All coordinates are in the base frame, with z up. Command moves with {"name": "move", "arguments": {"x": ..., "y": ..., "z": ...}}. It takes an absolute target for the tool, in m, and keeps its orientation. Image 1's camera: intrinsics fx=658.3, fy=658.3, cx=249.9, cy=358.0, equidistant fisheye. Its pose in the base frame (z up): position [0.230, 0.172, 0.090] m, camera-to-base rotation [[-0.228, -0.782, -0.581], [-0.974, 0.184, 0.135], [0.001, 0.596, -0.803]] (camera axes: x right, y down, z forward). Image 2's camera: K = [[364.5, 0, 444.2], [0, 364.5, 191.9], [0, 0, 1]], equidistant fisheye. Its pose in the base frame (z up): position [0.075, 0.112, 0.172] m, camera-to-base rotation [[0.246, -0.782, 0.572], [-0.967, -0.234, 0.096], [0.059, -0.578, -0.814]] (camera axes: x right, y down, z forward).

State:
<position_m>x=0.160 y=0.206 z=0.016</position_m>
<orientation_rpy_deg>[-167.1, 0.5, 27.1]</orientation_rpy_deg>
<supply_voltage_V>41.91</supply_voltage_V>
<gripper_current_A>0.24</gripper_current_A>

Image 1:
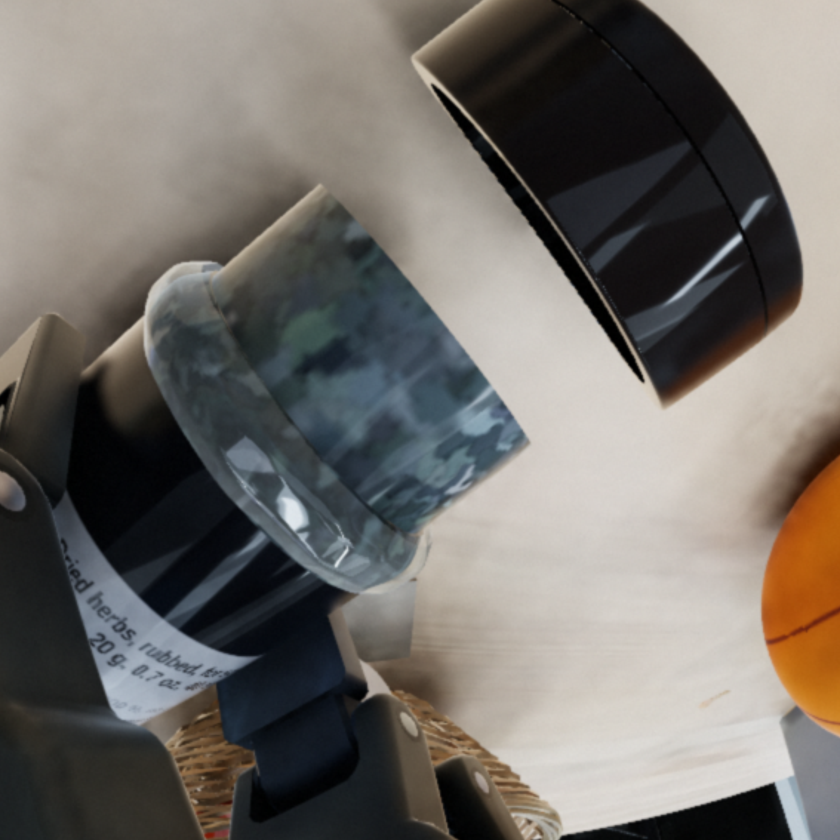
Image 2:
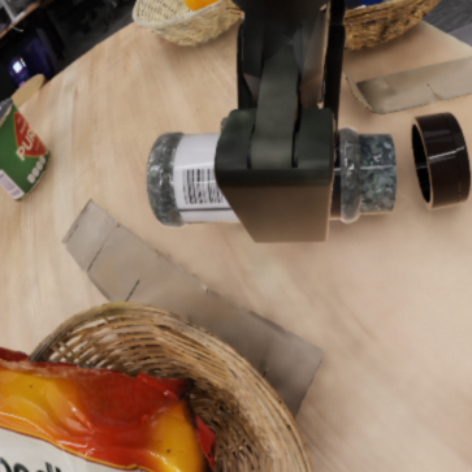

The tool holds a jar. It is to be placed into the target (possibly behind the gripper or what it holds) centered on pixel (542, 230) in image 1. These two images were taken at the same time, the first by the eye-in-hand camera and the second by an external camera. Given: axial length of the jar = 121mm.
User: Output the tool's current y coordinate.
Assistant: 0.206
